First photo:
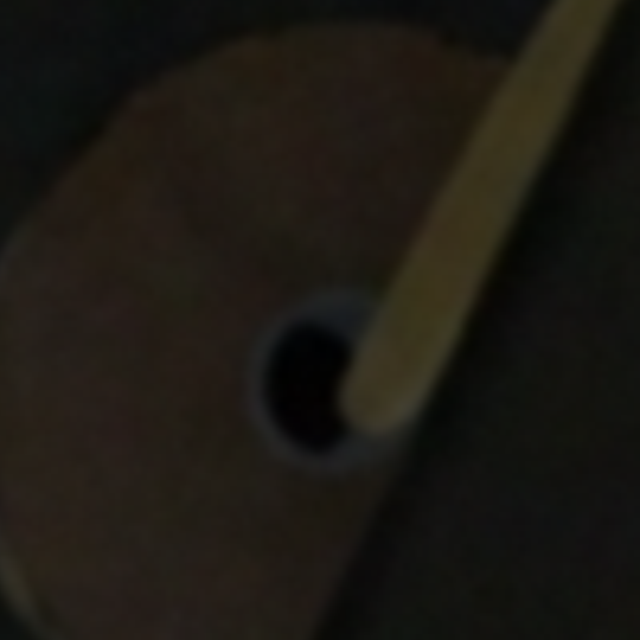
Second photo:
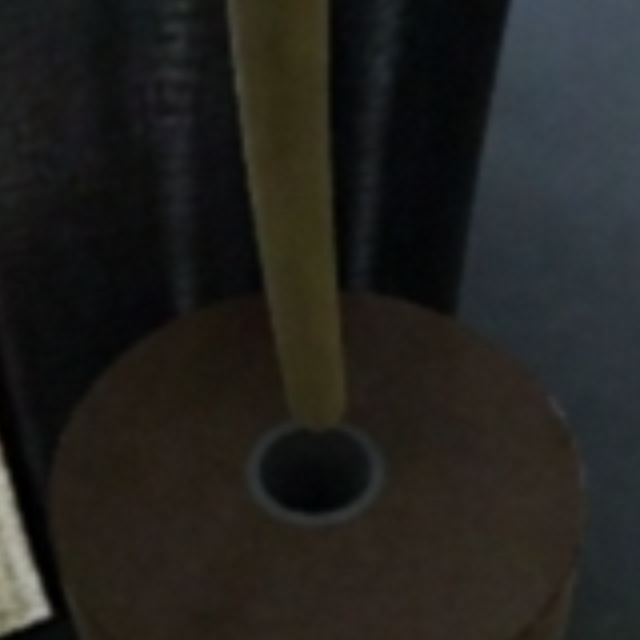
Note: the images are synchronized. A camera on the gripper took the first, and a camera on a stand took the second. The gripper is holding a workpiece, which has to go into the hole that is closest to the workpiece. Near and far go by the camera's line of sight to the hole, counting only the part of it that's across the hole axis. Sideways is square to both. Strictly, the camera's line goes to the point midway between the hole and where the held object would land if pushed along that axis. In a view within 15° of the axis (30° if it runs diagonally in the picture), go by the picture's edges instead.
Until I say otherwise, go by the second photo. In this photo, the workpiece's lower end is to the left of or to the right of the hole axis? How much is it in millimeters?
Right, 0.3 mm

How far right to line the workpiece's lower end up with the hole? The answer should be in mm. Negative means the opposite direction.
-0.3

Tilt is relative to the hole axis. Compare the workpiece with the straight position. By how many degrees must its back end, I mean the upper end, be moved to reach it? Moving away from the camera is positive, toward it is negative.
+2°

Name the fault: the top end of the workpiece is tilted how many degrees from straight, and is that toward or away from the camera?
2 degrees toward the camera

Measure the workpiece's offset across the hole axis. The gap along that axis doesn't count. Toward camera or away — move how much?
2.0 mm toward the camera.

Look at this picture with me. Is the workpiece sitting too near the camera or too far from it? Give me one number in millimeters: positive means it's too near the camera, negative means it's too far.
-2.0 mm
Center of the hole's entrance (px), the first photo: [336, 380]
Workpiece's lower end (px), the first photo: [373, 399]
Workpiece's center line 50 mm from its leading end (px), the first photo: [478, 254]
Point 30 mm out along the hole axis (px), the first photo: [388, 365]
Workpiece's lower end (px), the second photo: [319, 414]
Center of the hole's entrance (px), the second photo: [315, 469]
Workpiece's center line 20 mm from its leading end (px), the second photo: [288, 164]
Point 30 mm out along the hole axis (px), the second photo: [323, 64]
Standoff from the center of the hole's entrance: 3.1 mm
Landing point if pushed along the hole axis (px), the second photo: [320, 447]
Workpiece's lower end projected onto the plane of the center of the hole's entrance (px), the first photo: [368, 400]

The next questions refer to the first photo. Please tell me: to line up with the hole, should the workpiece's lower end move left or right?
Left

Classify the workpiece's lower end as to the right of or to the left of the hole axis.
Right
